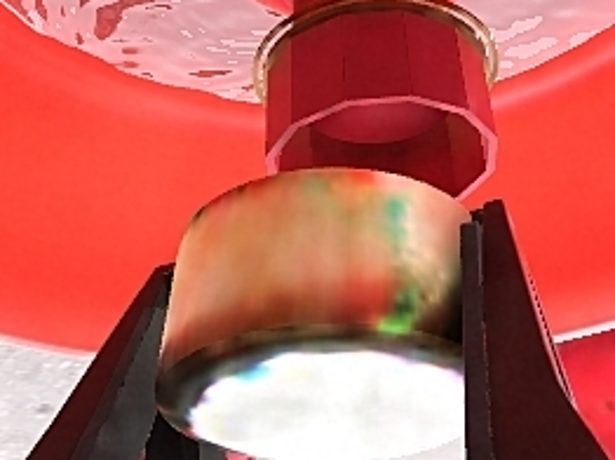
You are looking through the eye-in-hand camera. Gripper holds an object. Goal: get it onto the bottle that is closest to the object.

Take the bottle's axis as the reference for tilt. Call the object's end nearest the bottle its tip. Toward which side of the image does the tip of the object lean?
Right
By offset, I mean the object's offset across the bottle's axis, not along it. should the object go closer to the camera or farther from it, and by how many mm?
farther from the camera, 7.1 mm
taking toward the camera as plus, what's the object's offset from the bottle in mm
+7.1 mm
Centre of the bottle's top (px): (382, 164)
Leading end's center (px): (332, 251)
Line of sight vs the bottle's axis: 59°
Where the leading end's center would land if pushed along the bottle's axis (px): (329, 145)
